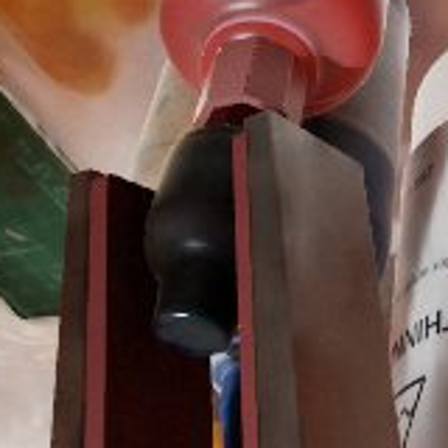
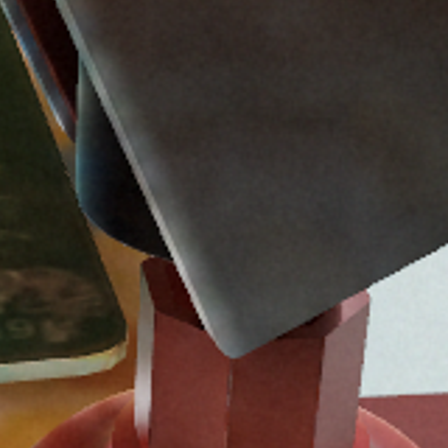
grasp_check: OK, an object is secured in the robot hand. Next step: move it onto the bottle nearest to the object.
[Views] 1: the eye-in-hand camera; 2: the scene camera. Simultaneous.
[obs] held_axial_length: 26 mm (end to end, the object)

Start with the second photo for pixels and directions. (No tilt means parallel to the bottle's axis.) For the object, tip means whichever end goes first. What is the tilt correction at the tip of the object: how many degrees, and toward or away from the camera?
2° away from the camera

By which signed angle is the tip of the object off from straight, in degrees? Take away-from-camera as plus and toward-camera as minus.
-2°

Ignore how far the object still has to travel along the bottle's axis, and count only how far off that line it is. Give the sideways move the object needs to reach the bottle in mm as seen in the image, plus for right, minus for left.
+1.8 mm
